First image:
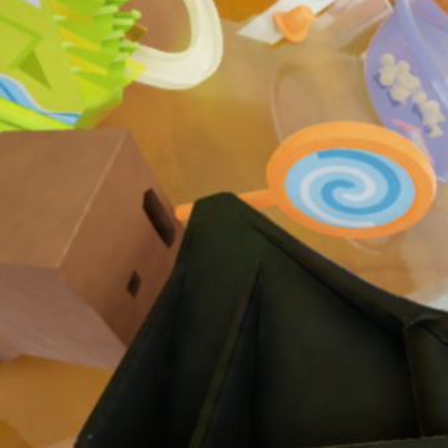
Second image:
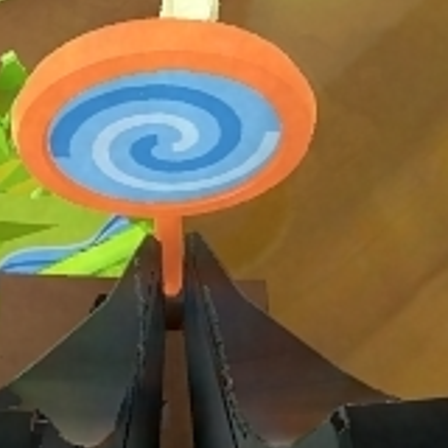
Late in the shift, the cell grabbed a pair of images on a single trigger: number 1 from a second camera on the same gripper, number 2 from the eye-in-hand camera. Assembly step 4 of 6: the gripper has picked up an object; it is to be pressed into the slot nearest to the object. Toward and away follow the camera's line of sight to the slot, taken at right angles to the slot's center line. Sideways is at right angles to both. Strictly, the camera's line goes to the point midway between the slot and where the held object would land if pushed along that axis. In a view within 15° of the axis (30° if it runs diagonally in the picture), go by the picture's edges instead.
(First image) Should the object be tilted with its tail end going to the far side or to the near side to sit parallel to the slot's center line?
far side

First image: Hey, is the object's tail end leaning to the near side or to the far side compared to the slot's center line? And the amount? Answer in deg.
near side, 7°

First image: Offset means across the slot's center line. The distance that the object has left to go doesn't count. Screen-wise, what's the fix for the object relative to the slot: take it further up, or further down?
Take it further down on the screen.

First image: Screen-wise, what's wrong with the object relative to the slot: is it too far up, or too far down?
It's too far up on the screen.

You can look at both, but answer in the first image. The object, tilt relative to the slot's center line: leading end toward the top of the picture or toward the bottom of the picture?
down

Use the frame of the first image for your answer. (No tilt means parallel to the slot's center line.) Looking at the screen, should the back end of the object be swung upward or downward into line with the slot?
downward

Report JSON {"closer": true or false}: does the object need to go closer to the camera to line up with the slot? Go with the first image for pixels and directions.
{"closer": true}

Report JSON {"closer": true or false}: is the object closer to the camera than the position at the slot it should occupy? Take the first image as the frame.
{"closer": false}
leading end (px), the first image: (176, 213)
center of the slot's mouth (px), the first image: (159, 218)
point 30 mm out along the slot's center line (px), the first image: (255, 223)
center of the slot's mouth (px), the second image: (151, 312)
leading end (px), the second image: (170, 287)
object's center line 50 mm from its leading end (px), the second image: (165, 147)
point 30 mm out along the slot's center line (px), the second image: (181, 256)
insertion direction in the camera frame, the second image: [-0.17, 0.51, 0.84]
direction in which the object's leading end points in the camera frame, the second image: [0.04, 0.58, 0.81]
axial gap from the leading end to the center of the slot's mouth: 2.7 mm
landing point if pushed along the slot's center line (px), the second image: (167, 291)
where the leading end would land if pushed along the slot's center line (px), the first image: (168, 213)
